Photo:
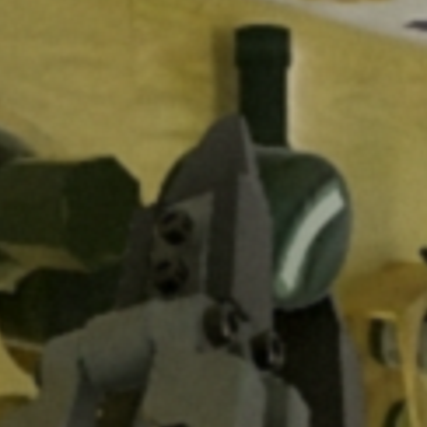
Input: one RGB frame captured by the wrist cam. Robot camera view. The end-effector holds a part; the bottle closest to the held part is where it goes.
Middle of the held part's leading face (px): (206, 213)
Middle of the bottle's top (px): (102, 212)
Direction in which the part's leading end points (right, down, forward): [-0.75, -0.13, 0.65]
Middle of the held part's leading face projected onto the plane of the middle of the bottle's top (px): (132, 210)
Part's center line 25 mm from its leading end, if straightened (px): (302, 218)

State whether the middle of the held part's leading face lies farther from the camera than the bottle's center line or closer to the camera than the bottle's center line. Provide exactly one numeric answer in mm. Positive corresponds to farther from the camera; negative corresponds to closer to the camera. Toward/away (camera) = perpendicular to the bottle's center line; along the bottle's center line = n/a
9

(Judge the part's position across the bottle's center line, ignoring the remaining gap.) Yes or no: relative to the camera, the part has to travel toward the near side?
Yes

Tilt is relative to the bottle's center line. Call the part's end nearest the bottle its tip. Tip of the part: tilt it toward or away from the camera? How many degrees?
Toward, 4°

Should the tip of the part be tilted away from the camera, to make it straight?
No

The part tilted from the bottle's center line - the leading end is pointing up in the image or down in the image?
Up

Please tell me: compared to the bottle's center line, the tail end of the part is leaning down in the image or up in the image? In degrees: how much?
Down, 5 deg
